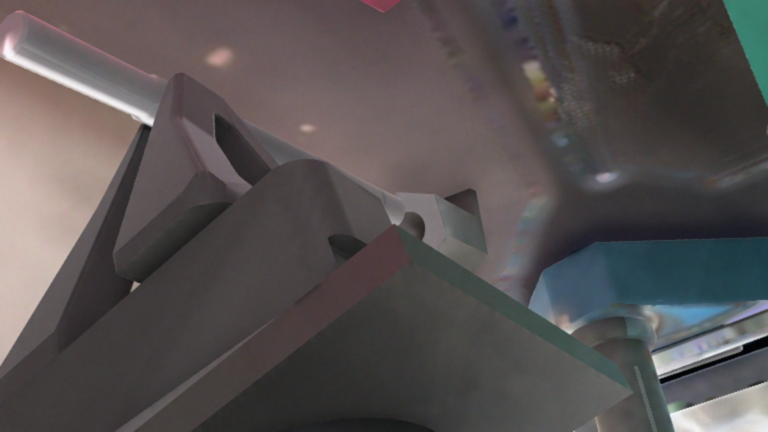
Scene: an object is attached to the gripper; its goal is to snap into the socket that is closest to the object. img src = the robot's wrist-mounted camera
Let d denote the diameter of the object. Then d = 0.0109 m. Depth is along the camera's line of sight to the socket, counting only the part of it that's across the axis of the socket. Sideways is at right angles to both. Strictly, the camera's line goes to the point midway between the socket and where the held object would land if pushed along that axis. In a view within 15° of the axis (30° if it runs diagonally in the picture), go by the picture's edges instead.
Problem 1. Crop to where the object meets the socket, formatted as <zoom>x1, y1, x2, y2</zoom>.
<zoom>350, 160, 490, 300</zoom>
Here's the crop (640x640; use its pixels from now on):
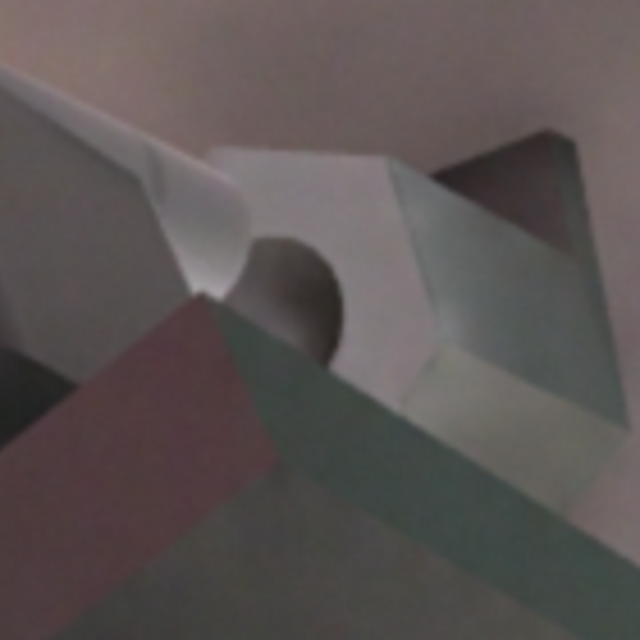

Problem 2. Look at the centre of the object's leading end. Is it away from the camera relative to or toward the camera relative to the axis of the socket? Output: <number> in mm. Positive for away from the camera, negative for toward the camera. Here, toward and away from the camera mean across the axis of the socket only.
-7.6
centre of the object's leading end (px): (189, 244)
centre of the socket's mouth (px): (262, 326)
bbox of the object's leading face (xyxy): [124, 170, 256, 319]
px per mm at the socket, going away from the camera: 10.8
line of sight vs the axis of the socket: 34 deg
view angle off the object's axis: 35 deg
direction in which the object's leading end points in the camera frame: [0.53, 0.24, 0.81]
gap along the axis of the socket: 23.7 mm
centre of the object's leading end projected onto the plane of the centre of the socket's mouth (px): (356, 322)
